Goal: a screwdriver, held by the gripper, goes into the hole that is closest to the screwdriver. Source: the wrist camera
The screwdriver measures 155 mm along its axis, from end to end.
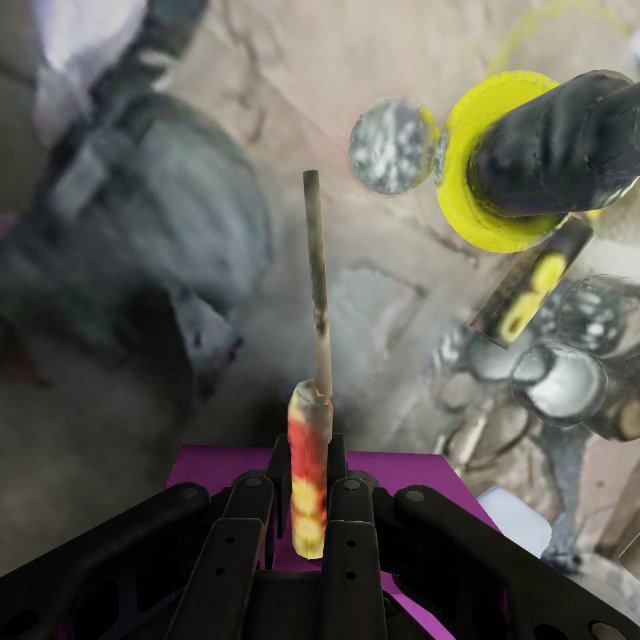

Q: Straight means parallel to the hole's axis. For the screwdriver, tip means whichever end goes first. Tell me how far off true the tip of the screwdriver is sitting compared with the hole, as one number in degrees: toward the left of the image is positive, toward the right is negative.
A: -8°

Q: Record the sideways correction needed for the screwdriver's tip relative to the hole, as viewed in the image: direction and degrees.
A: Left, 8°
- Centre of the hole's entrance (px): [321, 548]
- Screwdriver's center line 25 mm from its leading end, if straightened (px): [319, 492]

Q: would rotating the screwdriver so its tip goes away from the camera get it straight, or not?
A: no

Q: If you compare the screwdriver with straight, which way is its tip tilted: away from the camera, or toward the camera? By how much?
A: Away from the camera, 3 degrees
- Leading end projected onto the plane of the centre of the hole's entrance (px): [312, 546]
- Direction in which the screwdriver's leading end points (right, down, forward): [0.02, 0.97, 0.23]
